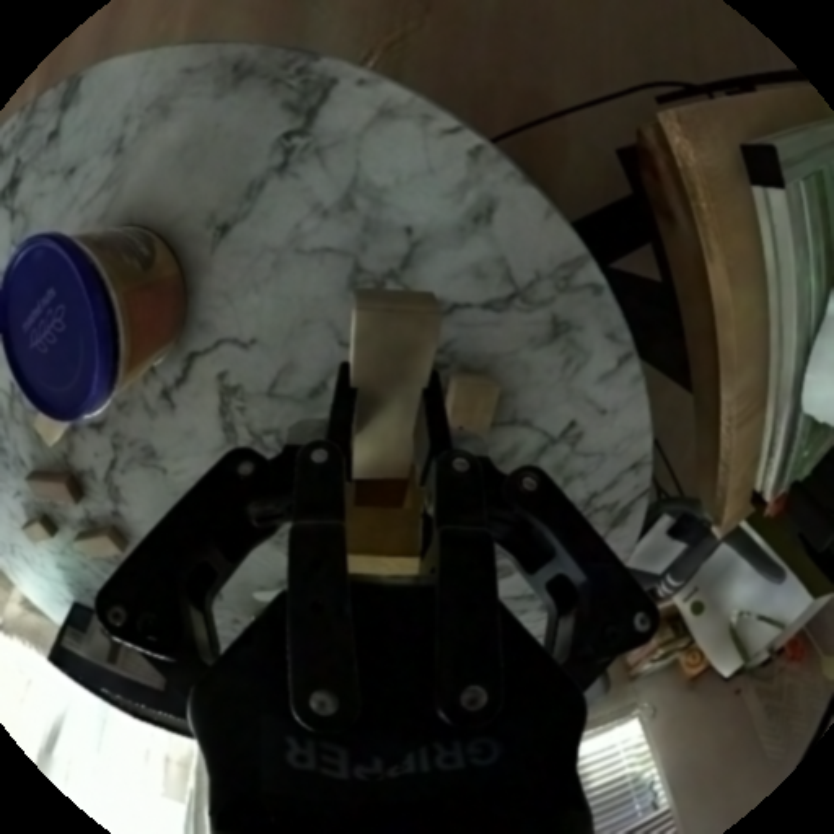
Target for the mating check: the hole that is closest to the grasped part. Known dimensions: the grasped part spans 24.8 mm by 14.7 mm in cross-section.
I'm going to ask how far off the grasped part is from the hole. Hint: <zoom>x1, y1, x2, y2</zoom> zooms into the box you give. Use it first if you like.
<zoom>210, 250, 490, 530</zoom>
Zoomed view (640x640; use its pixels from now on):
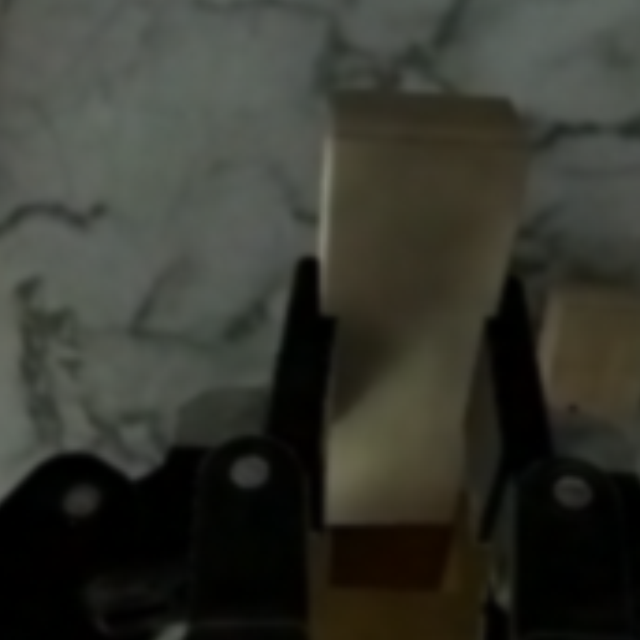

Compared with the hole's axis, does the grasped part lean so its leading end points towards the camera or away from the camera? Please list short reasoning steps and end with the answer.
Leading end at (381, 493)
50 mm back along its center line: (407, 274)
If it were straight, that would be at (410, 284)
The difference has a component of 9.6 px away from the camera
At about 4.39 px/mm, that's 9.6 / 4.39 = 2.2 mm
Its tail end leans asin(2.2 / 50) = 3° that way, so its leading end points towards the camera
So: Towards

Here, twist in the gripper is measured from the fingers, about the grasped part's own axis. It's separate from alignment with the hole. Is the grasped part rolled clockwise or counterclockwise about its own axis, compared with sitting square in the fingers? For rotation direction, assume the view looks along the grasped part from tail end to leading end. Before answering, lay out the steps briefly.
Across its leading end, its midline runs from (314, 495) to (447, 491)
Square in the fingers, that would run from (314, 489) to (447, 497)
So it's rolled about 6° counterclockwise
So: Counterclockwise

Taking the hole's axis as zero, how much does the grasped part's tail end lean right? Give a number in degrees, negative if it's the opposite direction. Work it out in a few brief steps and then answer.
Leading end at (381, 493)
50 mm back along its center line: (407, 274)
If it were straight, that would be at (410, 284)
The difference has a component of 4.7 px left
At about 7.03 px/mm, that's 4.7 / 7.03 = 0.7 mm
Its tail end leans asin(0.7 / 50) = 1° that way, so its leading end points right
So: -1

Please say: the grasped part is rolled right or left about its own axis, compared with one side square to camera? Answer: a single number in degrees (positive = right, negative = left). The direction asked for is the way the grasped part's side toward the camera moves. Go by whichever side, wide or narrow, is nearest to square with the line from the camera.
10

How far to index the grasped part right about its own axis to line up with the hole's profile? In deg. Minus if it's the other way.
-6

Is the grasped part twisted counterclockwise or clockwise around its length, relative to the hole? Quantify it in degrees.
6° counterclockwise

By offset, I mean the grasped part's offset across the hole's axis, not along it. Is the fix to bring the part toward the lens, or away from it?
Toward the lens, 3.8 mm.

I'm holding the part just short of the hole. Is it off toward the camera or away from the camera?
It's off away from the camera.

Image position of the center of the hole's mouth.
(393, 555)

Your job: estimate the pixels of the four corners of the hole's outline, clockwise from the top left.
(330, 518), (456, 525), (460, 592), (326, 586)

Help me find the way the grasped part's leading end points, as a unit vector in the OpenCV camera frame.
[-0.15, 0.72, 0.68]

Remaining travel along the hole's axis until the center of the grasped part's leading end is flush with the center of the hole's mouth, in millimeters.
14.8 mm

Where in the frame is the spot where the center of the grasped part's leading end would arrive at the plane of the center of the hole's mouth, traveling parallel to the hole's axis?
(376, 536)
